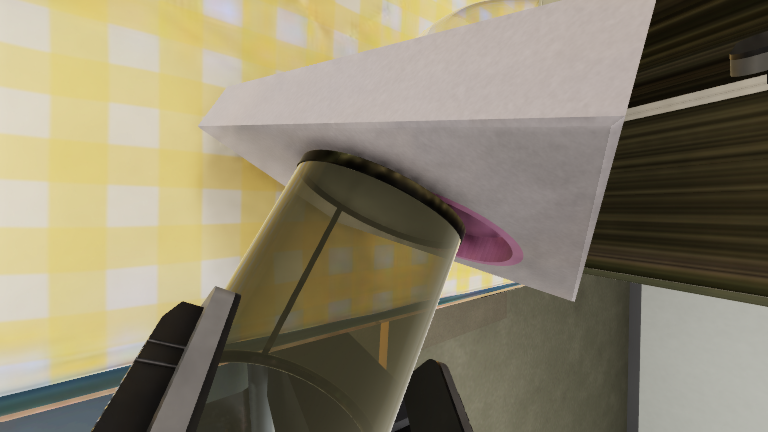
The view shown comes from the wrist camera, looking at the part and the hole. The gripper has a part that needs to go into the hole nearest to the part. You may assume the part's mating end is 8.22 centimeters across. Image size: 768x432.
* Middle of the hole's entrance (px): (427,227)
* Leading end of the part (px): (381,202)
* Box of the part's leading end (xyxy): [301, 149, 465, 240]
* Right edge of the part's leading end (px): (460,238)
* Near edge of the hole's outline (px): (449,204)
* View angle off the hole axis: 75 deg
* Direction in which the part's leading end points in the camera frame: [0.41, -0.88, 0.24]
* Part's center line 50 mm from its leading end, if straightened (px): (332,301)
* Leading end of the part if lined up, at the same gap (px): (425,231)
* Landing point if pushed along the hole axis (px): (383,198)
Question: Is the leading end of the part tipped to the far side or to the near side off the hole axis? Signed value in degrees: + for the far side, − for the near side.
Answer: 0
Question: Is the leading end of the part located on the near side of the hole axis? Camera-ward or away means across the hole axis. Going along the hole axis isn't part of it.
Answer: Yes
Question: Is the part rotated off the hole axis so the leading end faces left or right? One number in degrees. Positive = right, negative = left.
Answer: -1
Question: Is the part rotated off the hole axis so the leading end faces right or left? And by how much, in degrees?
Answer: Left, 1 deg
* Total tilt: 1 deg
